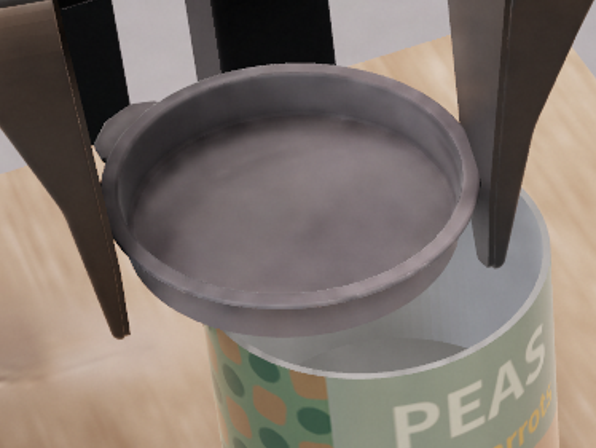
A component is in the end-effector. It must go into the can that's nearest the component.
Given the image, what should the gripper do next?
Tilt the component's upper end 3.0° left, pivoting on its bottom. Move the component 13.3 mm right and 1.9 mm towards the camera. Then push it straight in.

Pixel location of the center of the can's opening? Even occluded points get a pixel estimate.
(372, 256)

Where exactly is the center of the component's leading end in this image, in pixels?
(292, 223)

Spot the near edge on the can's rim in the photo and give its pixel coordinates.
(388, 374)

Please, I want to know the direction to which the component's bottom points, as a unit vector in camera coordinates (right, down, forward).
[0.04, 0.77, 0.64]

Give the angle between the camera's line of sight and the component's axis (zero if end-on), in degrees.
49.9°

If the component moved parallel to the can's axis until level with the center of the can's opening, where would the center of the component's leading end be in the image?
(297, 258)

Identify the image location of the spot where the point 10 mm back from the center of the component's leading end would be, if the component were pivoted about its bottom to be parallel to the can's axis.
(286, 180)
